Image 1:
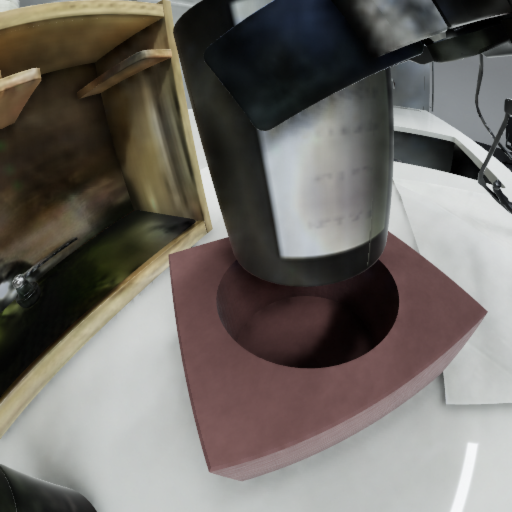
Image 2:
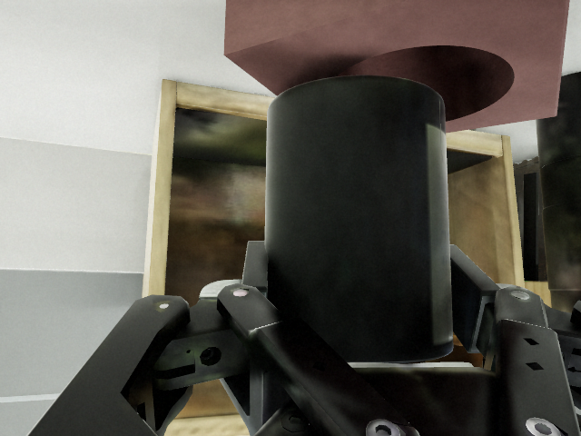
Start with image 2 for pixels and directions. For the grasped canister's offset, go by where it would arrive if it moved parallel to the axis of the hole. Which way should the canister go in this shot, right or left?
It should go right.
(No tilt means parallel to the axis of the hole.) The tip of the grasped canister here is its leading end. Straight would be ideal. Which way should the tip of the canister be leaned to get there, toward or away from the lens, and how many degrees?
Away from the lens, 4°
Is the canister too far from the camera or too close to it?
Too close to the camera, by 5.2 mm.
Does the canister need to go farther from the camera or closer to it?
Farther from the camera, by 5.2 mm.
